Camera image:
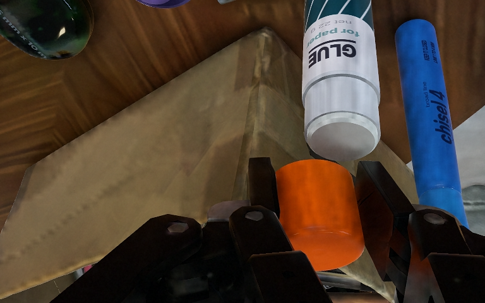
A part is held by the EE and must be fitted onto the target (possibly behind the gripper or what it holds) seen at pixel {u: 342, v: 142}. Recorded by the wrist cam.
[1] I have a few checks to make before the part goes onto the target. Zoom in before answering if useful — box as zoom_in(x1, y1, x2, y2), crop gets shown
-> zoom_in(210, 80, 420, 290)
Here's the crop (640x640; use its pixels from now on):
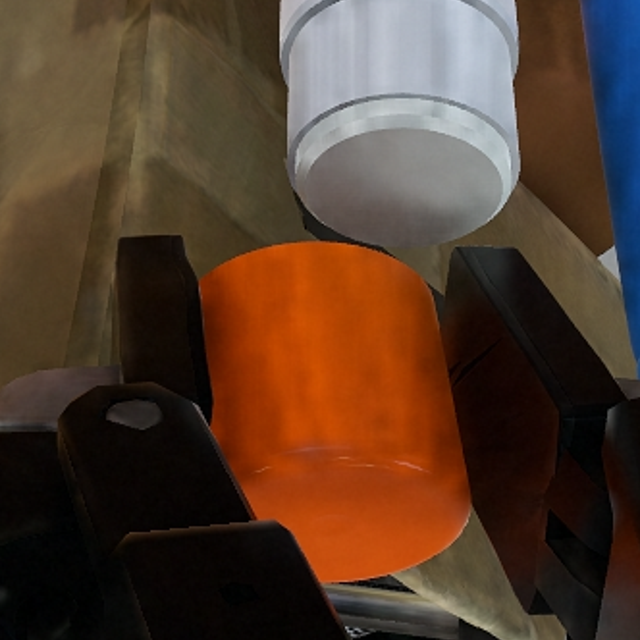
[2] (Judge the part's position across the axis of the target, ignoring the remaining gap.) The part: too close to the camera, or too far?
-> Too far
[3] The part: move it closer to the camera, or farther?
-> Closer
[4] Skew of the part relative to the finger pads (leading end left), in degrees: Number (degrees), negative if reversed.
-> 0
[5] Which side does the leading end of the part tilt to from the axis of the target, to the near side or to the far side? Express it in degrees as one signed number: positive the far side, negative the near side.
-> 1
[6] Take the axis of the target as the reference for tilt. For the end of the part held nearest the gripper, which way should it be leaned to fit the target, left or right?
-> left
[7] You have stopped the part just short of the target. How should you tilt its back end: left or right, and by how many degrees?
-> Left, 6°
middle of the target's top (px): (404, 191)
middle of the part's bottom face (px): (305, 317)
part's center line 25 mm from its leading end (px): (326, 525)
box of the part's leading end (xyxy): [178, 239, 434, 385]
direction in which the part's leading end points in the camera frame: [0.00, -0.78, 0.63]
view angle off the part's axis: 55°
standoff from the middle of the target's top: 10.6 mm
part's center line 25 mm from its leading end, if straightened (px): (300, 527)
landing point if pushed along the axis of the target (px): (307, 238)
